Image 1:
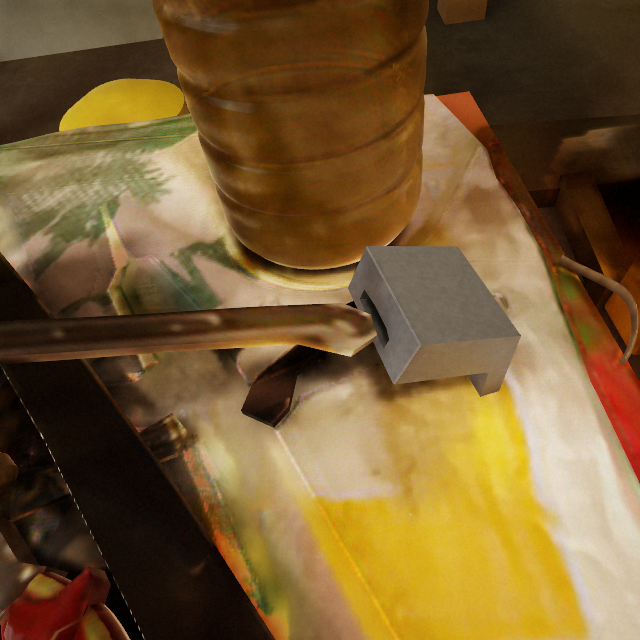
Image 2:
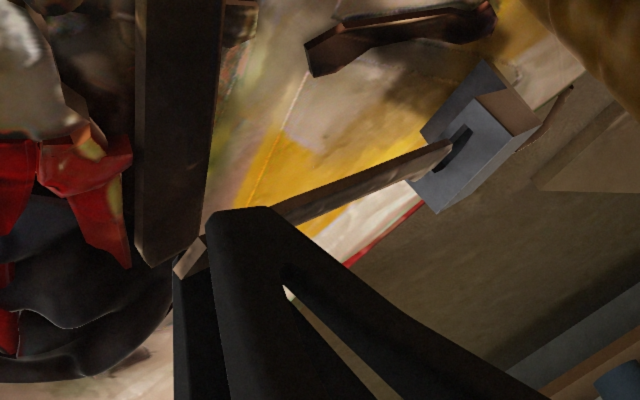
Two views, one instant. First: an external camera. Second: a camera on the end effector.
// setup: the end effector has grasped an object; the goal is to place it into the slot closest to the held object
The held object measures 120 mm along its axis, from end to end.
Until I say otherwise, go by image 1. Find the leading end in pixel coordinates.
(373, 325)
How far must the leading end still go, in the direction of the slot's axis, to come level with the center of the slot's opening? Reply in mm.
1.2 mm
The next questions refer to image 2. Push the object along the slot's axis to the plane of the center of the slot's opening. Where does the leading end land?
(443, 154)
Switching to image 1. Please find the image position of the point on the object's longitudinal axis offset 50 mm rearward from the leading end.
(195, 339)
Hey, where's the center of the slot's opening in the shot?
(374, 317)
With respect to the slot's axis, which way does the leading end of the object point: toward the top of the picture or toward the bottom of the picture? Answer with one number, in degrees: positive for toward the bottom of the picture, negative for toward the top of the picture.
-0.2
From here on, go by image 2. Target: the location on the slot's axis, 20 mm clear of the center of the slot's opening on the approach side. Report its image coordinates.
(425, 160)
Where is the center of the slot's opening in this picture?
(450, 150)
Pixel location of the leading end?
(442, 155)
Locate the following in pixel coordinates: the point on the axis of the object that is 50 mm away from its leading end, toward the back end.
(368, 187)
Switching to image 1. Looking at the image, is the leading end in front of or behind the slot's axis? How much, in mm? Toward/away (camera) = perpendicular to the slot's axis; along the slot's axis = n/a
in front, 1.3 mm
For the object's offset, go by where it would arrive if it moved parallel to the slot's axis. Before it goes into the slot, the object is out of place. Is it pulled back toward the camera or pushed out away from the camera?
Pulled back
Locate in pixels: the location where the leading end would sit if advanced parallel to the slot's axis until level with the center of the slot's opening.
(377, 325)
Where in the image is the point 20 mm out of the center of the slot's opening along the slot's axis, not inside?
(310, 321)
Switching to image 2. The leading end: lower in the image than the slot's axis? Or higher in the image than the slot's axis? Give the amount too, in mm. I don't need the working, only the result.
lower, 0.6 mm
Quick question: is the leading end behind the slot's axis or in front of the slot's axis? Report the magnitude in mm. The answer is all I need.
behind, 2.8 mm
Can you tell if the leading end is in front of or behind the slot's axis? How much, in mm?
behind, 2.8 mm
